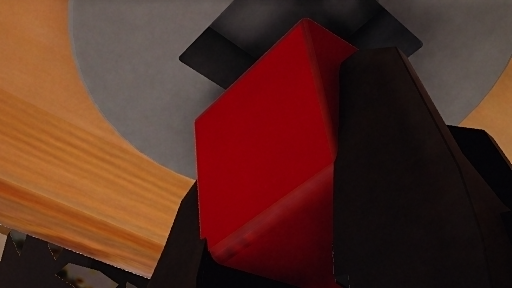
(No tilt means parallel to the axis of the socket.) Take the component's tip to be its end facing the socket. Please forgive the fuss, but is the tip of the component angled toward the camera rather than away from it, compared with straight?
Yes
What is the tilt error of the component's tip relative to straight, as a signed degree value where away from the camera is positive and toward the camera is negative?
-7.1°
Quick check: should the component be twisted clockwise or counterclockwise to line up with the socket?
clockwise
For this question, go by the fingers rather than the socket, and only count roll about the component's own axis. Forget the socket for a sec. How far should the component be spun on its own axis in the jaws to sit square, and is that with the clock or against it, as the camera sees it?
2.3 degrees with the clock
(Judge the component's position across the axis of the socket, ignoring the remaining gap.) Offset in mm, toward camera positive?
-5 mm
